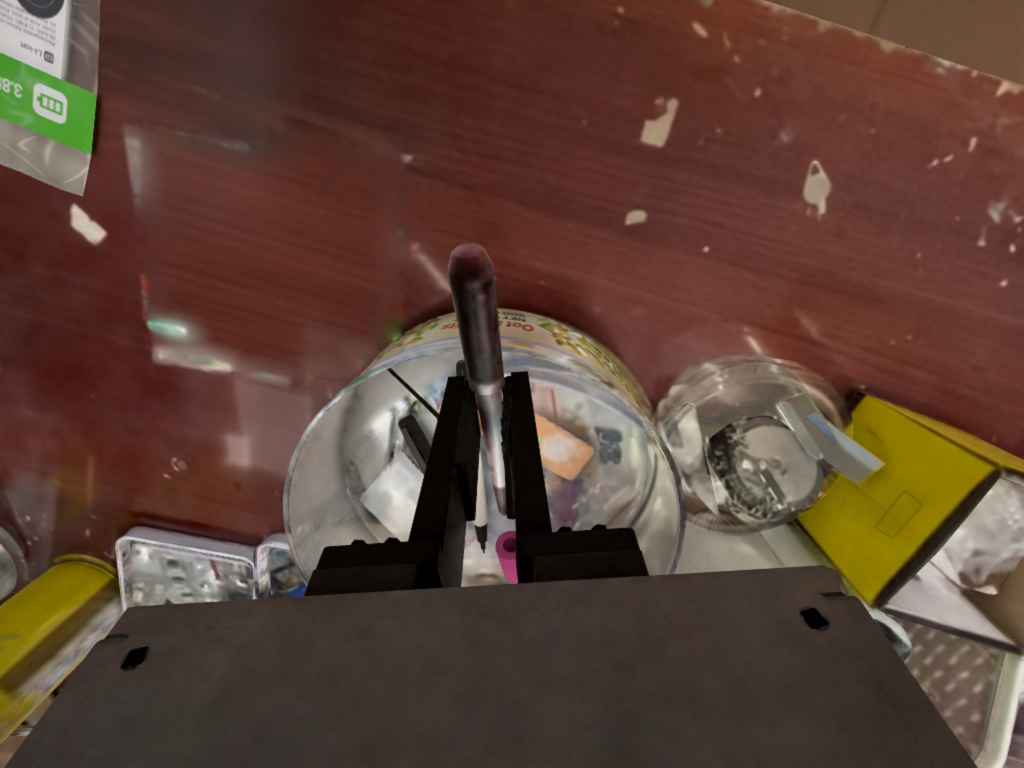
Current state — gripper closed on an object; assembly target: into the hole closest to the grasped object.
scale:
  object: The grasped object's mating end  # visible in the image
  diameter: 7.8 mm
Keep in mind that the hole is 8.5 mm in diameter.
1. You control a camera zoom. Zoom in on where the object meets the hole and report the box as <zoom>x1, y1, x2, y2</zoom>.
<zoom>450, 480, 570, 600</zoom>
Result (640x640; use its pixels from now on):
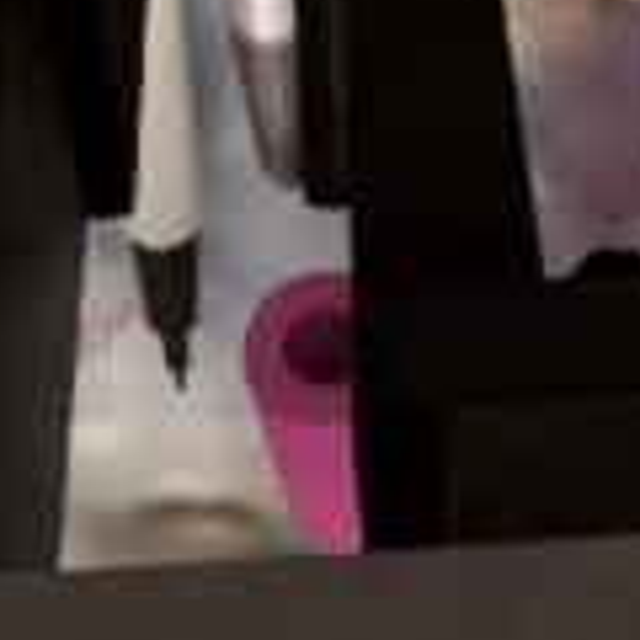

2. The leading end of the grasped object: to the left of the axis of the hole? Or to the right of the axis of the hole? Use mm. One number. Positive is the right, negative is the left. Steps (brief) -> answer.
Leading end at (297, 161), hole at (322, 345)
Gap along the axis ≈ 34.4 mm
Pushed straight in, it lands at (339, 328)
Its miss has a component of 20.9 px to the right
Scale that way ≈ 9.7 px/mm
Offset = 20.9 / 9.7 = 2.2 mm
Final answer: 2.2

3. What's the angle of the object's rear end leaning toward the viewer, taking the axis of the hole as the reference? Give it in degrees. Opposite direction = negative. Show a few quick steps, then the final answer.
If it were straight, the object would be seen about 30° from end-on
It's seen about 31° from end-on
Its rear end leans 31 - 30 = 1° away from the viewer, so its leading end points toward the viewer
Final answer: -1
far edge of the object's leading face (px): (289, 128)
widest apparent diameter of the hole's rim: 82 px
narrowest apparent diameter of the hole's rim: 76 px
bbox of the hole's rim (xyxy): [282, 307, 363, 385]
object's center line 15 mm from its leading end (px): (285, 73)
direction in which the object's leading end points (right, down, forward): [0.07, 0.71, 0.70]
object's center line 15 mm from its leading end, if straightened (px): (276, 76)
